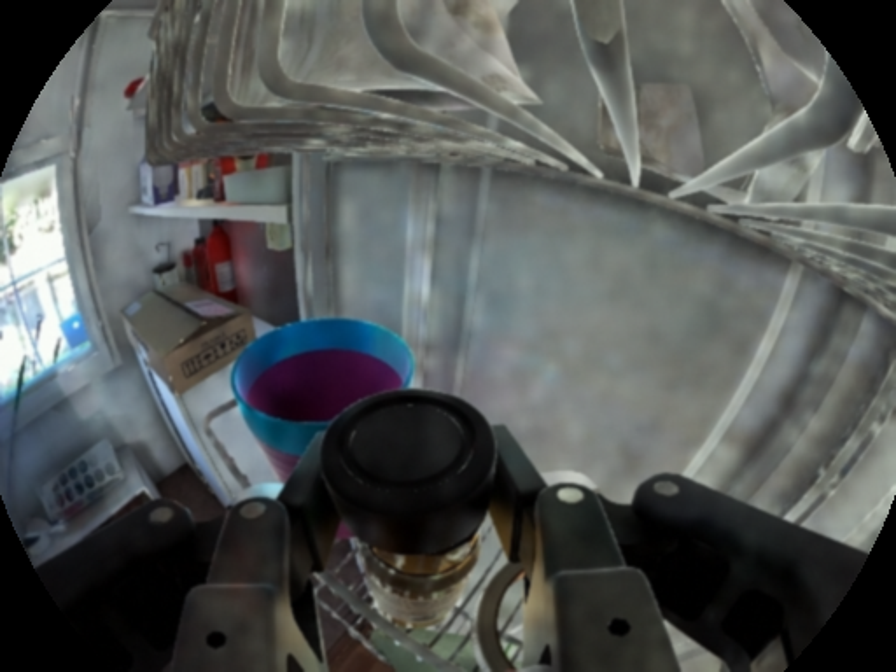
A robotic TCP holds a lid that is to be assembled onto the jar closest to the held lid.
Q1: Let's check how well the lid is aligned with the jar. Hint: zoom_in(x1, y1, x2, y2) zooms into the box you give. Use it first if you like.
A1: zoom_in(210, 350, 500, 640)
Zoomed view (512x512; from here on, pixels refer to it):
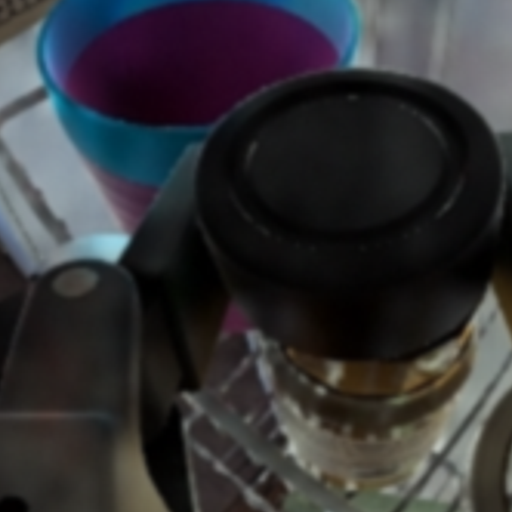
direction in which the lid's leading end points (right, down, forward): [0.01, 0.90, 0.44]
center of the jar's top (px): [375, 263]
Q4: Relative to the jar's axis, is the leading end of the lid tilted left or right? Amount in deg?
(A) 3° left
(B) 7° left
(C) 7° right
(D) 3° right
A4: C
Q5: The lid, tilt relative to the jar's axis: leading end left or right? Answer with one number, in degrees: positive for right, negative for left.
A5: 7
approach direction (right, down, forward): [-0.11, 0.87, 0.48]
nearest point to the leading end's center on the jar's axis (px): [377, 240]
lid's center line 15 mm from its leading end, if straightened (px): [361, 181]
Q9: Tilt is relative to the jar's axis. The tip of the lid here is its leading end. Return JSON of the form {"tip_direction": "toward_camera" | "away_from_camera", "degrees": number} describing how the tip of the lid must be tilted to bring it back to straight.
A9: {"tip_direction": "away_from_camera", "degrees": 2}
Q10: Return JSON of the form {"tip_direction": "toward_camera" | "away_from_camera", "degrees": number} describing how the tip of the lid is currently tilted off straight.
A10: {"tip_direction": "toward_camera", "degrees": 2}
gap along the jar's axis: 7.0 mm
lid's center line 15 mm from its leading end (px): [348, 177]
